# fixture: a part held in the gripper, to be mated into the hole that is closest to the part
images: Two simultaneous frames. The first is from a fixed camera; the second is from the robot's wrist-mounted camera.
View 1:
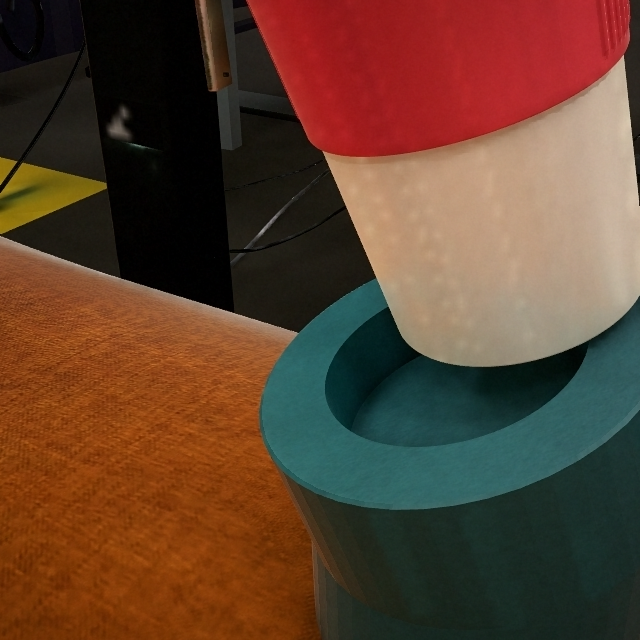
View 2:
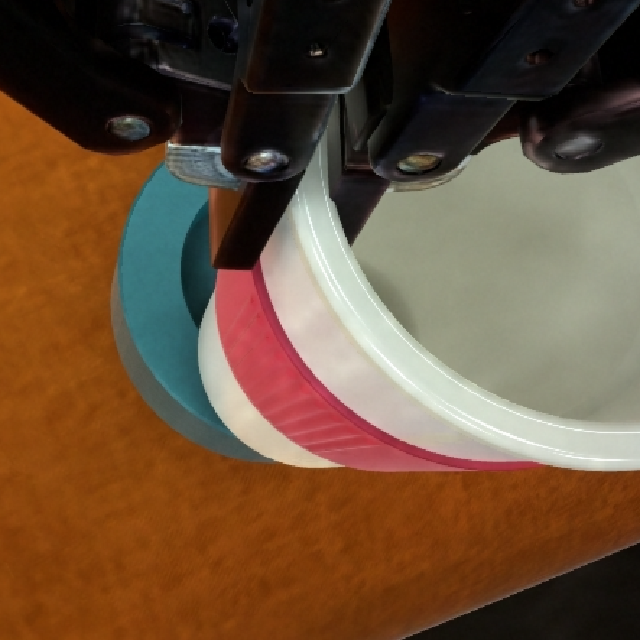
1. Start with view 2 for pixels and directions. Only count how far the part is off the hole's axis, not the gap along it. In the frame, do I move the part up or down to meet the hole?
up

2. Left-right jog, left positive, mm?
2.6 mm

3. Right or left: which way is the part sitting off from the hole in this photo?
right

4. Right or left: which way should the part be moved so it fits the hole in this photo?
left
